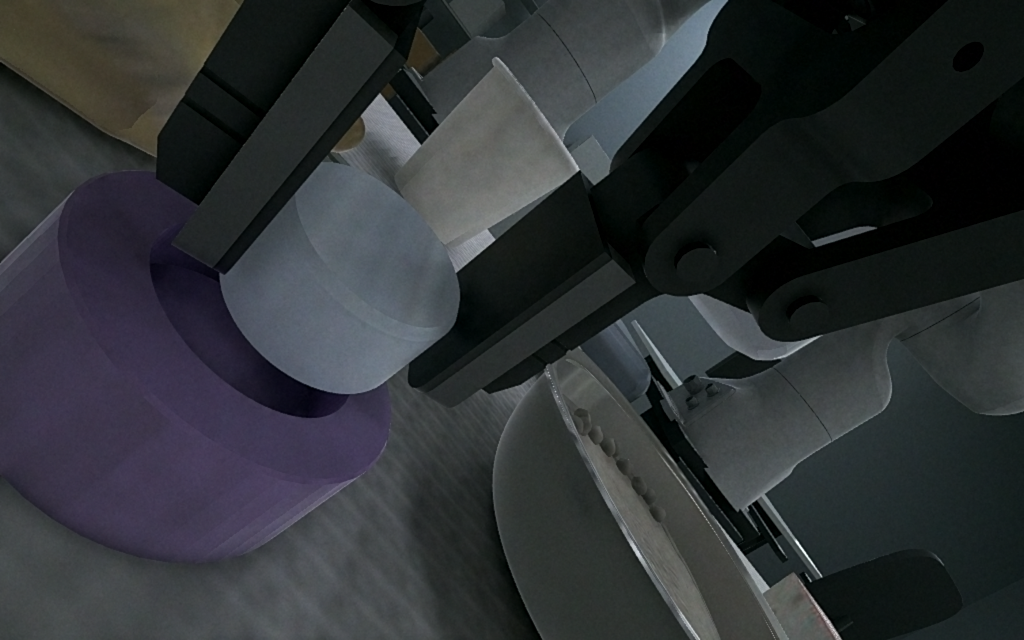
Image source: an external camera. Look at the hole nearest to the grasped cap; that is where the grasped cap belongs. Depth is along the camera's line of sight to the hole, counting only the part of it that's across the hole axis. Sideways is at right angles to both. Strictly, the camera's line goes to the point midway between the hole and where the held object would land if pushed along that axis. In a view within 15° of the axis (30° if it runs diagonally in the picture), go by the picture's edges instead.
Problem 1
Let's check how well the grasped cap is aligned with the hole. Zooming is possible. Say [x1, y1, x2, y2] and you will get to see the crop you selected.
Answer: [70, 120, 460, 510]
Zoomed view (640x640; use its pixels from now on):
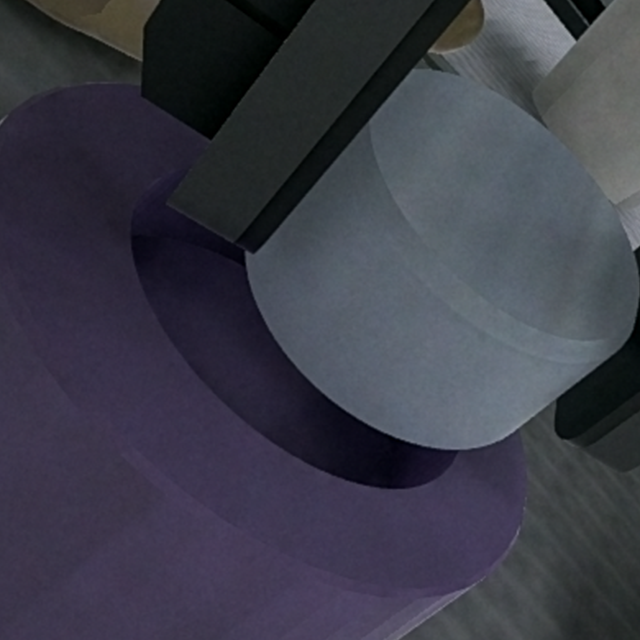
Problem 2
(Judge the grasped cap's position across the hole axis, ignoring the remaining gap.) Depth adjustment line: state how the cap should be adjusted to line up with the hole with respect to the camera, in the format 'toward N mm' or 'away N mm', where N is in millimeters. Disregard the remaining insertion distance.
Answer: toward 5 mm
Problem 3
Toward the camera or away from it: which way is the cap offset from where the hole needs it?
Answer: Away
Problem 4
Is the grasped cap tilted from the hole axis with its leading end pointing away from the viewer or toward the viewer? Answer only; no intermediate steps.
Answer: Away
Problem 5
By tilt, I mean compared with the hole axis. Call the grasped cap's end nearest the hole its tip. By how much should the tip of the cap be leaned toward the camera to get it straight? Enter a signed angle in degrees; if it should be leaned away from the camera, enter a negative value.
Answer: 14°
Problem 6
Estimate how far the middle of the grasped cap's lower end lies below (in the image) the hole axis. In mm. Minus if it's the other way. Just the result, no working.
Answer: 4
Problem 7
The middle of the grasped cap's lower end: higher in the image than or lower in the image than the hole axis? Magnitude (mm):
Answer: 4 mm lower
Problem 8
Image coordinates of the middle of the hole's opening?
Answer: (321, 324)
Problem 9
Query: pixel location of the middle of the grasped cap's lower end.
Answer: (409, 304)
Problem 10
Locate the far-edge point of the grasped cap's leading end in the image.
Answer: (477, 242)
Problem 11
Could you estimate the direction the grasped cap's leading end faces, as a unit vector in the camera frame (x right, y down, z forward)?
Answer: [-0.73, 0.53, 0.43]
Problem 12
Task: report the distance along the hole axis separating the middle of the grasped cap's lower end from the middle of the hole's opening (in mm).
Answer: 5
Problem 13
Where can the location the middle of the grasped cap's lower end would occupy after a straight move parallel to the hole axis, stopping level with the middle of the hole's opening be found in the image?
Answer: (371, 336)
